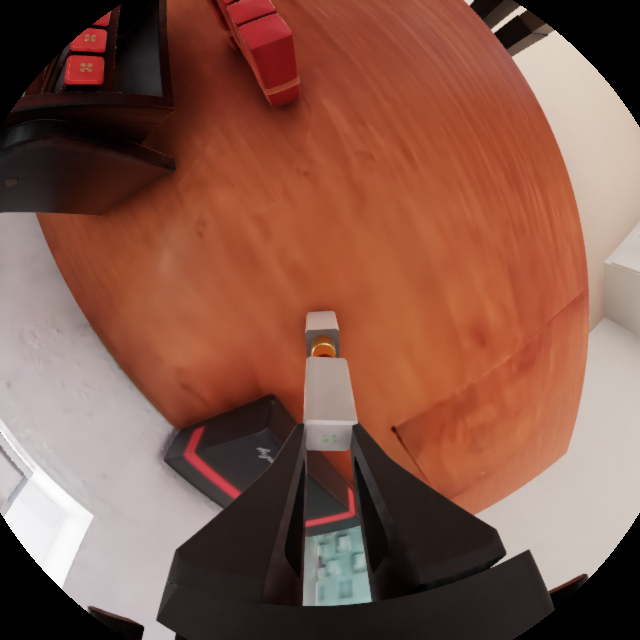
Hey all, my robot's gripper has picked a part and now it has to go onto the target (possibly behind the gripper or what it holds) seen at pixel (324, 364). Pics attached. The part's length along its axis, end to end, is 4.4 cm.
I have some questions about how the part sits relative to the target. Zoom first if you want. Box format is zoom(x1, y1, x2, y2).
zoom(260, 340, 390, 470)
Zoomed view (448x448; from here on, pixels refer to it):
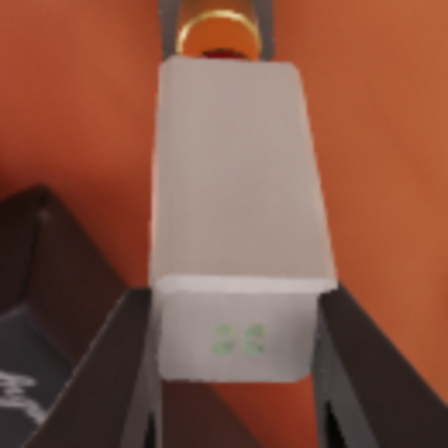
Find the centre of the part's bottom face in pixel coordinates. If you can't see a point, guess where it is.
(224, 114)
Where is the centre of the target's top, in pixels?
(221, 83)
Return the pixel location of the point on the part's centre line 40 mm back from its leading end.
(237, 315)
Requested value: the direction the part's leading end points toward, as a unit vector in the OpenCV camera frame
[-0.02, -0.47, 0.88]
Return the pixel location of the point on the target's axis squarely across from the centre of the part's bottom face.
(223, 101)
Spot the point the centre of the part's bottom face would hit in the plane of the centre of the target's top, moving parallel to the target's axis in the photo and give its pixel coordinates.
(223, 95)
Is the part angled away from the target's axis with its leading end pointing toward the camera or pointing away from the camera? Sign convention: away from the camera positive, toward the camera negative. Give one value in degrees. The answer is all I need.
-6
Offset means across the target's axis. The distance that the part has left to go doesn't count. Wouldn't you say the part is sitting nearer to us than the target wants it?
No
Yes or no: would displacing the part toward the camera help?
Yes
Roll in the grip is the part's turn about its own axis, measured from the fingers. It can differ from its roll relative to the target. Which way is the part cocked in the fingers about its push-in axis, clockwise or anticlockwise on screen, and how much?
clockwise, 8°
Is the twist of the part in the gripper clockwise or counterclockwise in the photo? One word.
clockwise
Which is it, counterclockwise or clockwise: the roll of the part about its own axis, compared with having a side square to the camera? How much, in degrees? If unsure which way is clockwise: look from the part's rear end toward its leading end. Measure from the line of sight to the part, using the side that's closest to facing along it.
clockwise, 9°
